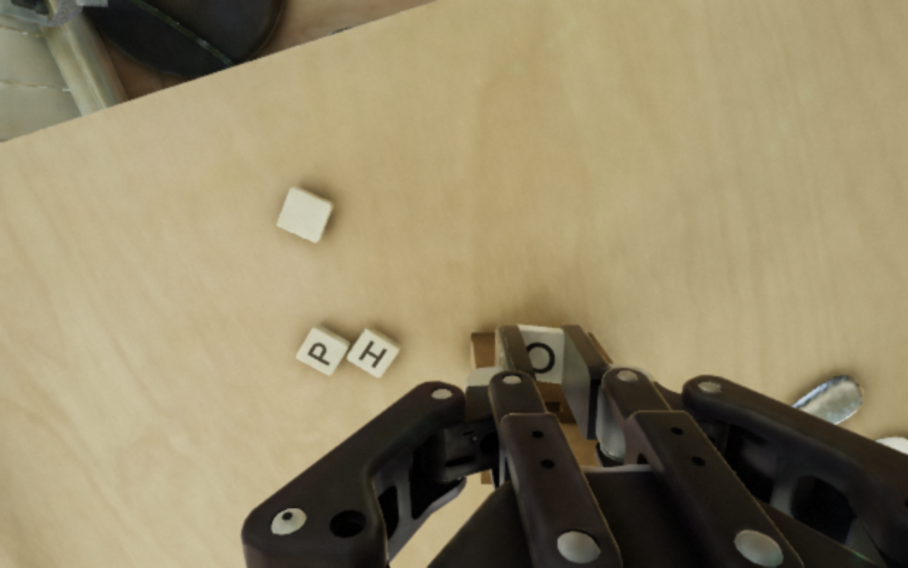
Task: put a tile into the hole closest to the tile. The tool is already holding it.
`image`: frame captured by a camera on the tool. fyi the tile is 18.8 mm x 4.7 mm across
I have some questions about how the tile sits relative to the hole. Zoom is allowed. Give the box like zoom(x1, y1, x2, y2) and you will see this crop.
zoom(470, 310, 620, 460)
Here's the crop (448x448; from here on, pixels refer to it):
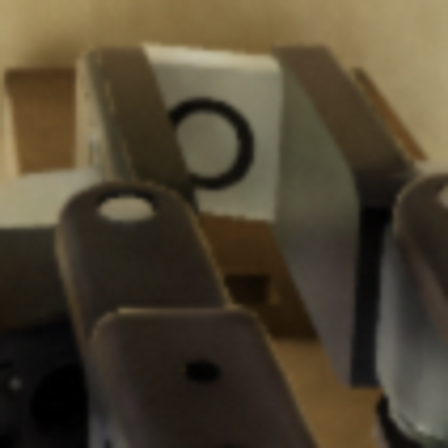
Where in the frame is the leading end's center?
[204, 205]
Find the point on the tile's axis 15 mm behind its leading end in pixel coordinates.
[209, 88]
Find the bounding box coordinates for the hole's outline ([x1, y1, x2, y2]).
[95, 274, 282, 305]
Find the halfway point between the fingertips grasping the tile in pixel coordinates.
[199, 123]
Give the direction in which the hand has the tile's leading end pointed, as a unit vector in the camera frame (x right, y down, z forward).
[0.01, 0.95, 0.30]
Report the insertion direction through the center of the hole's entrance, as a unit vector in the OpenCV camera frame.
[-0.01, 0.96, 0.29]
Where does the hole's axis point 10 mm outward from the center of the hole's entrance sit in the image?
[192, 212]
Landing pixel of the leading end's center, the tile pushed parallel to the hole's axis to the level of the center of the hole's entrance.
[200, 270]
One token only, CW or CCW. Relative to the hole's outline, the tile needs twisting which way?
CCW
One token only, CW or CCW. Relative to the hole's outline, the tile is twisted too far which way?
CW
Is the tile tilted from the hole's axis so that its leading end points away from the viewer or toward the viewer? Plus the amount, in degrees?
Away, 0.5°
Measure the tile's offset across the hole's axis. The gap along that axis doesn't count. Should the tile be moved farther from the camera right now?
No
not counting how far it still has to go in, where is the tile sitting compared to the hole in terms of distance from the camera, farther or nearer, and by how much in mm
farther, 4.6 mm
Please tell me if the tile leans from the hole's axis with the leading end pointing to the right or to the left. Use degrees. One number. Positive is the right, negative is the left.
0.8
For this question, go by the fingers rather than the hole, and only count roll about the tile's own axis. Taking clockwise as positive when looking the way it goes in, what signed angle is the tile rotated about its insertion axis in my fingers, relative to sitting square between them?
17.5°
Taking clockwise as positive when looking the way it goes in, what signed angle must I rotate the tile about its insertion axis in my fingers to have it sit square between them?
-17.5°
